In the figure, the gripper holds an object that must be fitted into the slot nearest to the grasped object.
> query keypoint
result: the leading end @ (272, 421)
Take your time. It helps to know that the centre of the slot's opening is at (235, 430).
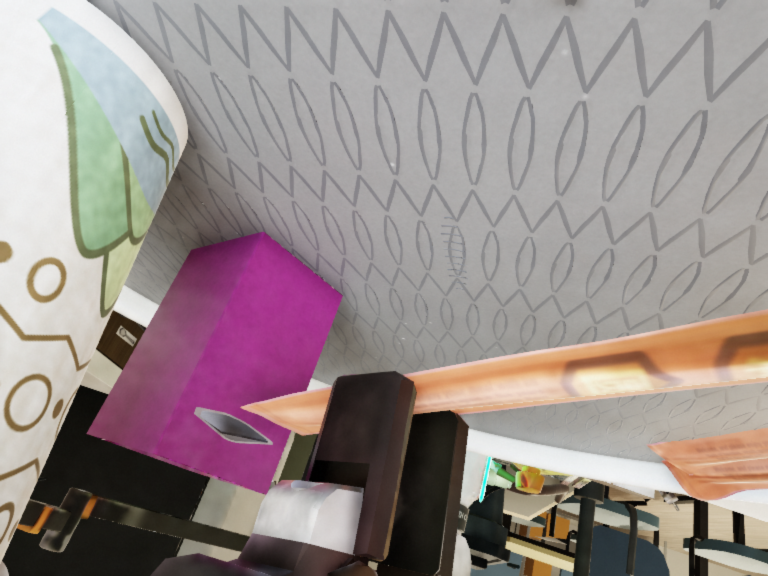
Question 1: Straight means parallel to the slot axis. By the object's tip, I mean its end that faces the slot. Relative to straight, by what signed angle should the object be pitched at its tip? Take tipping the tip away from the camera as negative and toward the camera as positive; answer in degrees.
-2°
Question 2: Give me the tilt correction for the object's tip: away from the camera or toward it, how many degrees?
Away from the camera, 2°
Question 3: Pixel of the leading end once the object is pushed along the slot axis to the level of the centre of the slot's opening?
(241, 416)
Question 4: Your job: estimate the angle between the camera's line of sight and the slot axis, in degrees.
34 degrees
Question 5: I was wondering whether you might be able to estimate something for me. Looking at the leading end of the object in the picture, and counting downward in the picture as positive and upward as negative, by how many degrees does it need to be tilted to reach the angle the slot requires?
-11°
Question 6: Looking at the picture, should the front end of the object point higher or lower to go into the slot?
higher
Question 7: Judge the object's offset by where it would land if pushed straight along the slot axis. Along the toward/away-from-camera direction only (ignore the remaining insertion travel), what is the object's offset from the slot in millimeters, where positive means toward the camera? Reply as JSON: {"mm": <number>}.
{"mm": -1}
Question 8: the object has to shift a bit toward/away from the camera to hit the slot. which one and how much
toward, 1 mm
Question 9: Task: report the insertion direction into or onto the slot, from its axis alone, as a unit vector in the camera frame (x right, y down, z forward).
[-0.76, 0.08, 0.65]
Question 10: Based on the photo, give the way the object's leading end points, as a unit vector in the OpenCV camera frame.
[-0.80, 0.25, 0.55]
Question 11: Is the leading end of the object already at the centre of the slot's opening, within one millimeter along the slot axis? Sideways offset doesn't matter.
No
